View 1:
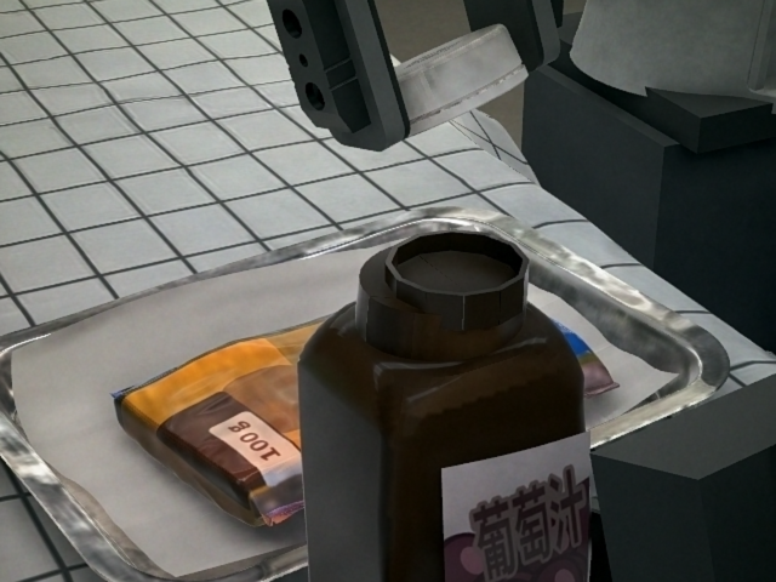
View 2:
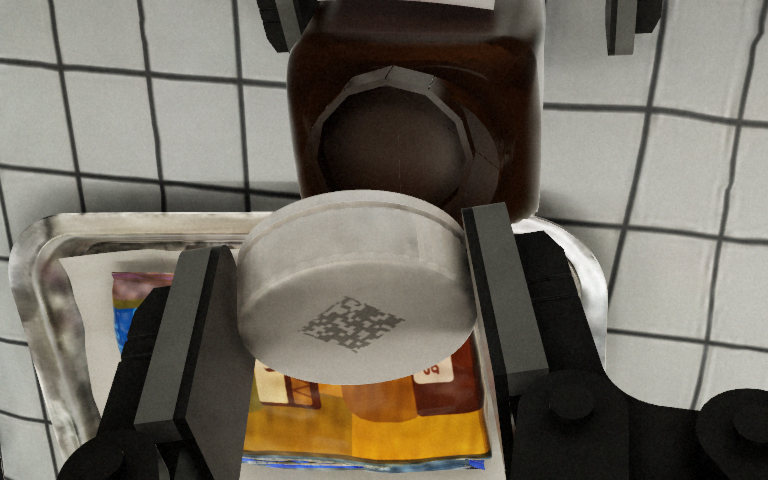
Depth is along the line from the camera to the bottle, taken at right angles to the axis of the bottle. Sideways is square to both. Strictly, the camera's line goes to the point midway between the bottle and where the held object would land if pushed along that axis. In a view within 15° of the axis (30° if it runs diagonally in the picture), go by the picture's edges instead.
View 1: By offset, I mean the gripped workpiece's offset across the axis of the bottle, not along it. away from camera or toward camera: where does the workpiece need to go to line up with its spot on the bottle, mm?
toward camera, 4.6 mm

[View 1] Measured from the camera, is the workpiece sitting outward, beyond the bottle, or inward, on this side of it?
Outward

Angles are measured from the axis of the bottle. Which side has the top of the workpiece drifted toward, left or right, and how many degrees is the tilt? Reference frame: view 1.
Left, 25°

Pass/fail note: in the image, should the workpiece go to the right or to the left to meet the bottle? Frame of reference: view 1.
To the right

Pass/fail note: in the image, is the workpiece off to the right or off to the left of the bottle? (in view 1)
Off to the left

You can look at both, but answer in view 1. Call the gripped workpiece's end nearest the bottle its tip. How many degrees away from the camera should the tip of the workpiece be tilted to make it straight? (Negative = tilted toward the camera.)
16°

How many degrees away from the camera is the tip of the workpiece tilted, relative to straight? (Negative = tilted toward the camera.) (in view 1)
-16°

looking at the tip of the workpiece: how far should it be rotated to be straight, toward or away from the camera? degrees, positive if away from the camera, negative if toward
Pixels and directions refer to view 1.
+16°
